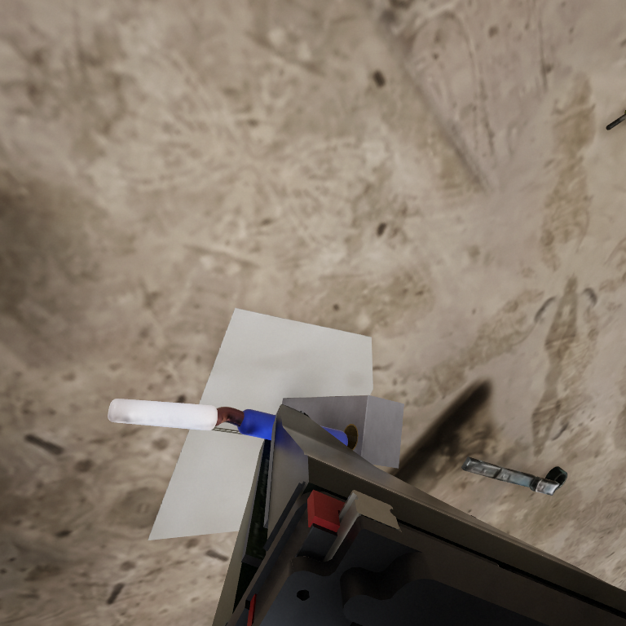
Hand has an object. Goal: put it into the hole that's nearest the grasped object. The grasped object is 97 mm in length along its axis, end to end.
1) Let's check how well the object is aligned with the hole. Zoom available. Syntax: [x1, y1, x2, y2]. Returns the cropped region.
[300, 380, 400, 480]
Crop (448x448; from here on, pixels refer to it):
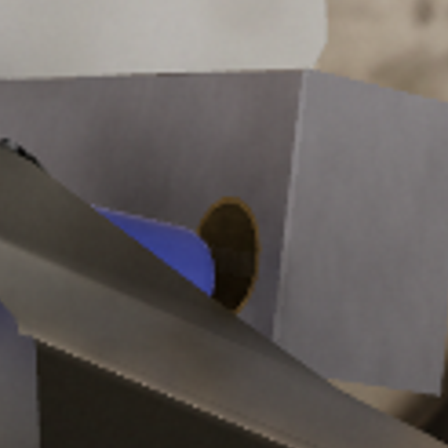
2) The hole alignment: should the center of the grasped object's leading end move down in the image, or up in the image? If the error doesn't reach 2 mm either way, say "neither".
up
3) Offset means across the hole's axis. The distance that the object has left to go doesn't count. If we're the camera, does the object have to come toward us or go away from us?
away from us
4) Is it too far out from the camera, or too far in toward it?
Too far in toward the camera, 4 mm.
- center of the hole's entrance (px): (224, 258)
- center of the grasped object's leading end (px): (196, 281)
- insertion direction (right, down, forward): [0.85, 0.28, 0.45]
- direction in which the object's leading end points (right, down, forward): [0.83, 0.28, 0.48]
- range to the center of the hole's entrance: 19.8 cm
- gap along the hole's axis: 6 mm
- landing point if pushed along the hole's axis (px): (242, 289)
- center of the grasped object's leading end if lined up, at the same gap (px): (179, 250)
